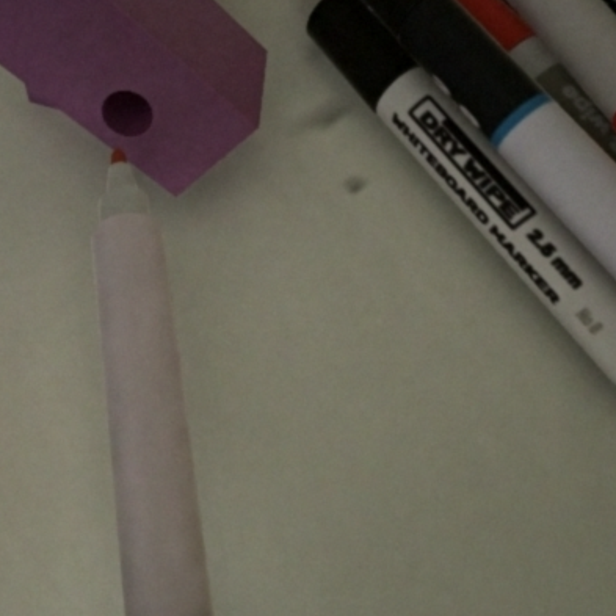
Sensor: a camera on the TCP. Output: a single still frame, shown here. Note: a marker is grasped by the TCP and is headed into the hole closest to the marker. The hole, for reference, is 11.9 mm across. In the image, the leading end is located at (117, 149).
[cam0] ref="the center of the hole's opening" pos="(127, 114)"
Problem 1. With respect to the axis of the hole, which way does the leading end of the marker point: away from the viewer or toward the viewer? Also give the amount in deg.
4° toward
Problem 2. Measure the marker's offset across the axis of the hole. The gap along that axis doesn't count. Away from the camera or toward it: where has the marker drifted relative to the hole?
Toward it
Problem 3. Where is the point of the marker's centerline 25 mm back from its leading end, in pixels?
(127, 242)
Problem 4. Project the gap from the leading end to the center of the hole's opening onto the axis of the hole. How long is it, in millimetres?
13.1 mm
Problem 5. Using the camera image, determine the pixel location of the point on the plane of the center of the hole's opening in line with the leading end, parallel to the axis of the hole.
(127, 111)
